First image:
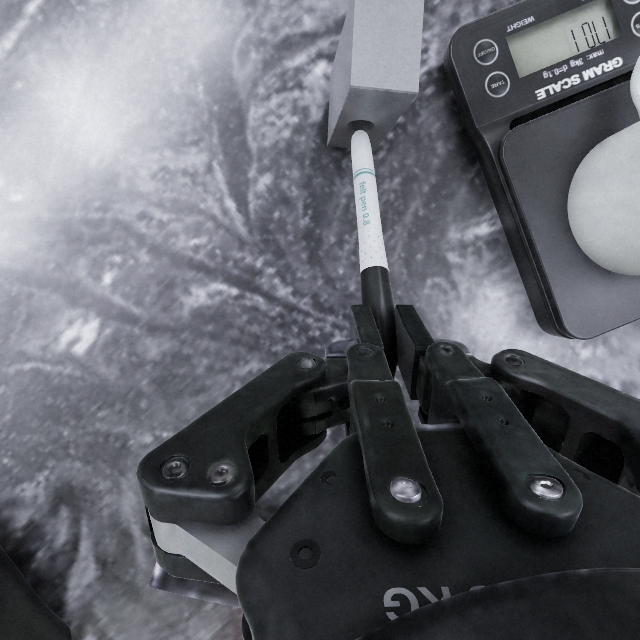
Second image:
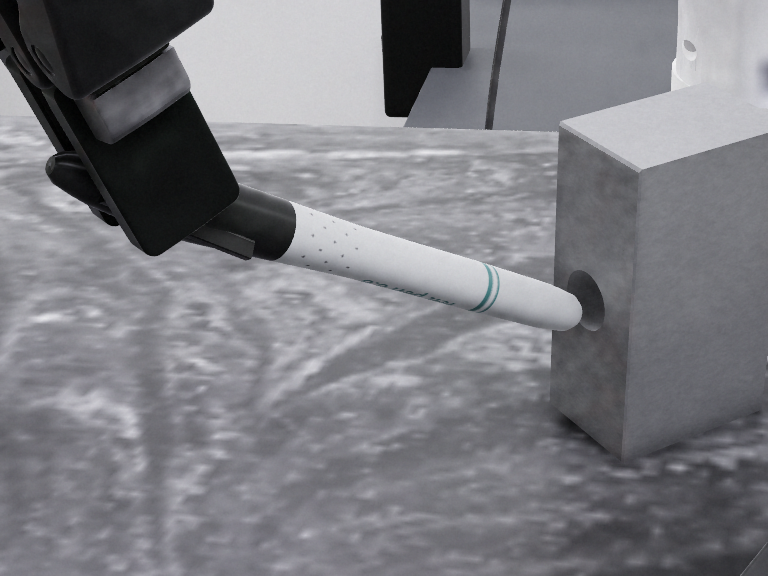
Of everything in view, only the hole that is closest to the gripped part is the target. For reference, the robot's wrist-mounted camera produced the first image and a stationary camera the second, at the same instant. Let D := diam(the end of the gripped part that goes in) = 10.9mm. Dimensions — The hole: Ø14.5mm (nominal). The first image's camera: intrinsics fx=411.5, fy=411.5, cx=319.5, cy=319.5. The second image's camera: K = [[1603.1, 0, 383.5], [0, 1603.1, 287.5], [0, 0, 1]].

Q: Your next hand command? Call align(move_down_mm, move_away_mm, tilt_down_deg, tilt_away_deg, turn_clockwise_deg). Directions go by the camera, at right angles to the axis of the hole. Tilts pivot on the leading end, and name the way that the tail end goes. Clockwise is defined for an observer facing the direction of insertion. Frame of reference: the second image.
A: align(-2.2, -1.6, 24, 20, 0)

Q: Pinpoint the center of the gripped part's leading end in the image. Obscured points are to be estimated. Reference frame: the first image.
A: (359, 134)

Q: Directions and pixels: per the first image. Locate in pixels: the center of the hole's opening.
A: (360, 125)

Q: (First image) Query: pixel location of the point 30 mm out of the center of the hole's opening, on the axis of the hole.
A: (357, 184)

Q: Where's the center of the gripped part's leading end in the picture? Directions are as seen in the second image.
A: (573, 314)

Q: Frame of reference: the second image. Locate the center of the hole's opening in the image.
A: (585, 300)

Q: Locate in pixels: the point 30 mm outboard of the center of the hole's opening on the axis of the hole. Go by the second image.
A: (476, 336)

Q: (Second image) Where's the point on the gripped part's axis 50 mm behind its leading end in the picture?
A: (414, 268)

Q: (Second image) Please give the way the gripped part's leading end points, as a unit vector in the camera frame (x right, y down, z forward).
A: [0.75, 0.21, 0.63]

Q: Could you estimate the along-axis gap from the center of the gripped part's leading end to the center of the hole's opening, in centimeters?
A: 0.33 cm

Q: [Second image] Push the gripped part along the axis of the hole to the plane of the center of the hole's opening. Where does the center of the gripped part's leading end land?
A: (585, 310)

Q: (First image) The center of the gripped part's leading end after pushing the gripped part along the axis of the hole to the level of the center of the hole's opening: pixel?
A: (359, 127)

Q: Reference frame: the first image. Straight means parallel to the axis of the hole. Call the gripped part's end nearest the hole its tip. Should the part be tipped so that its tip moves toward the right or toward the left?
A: Its tip should move toward the right.

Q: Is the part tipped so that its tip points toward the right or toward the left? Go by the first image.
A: Its tip points toward the left.
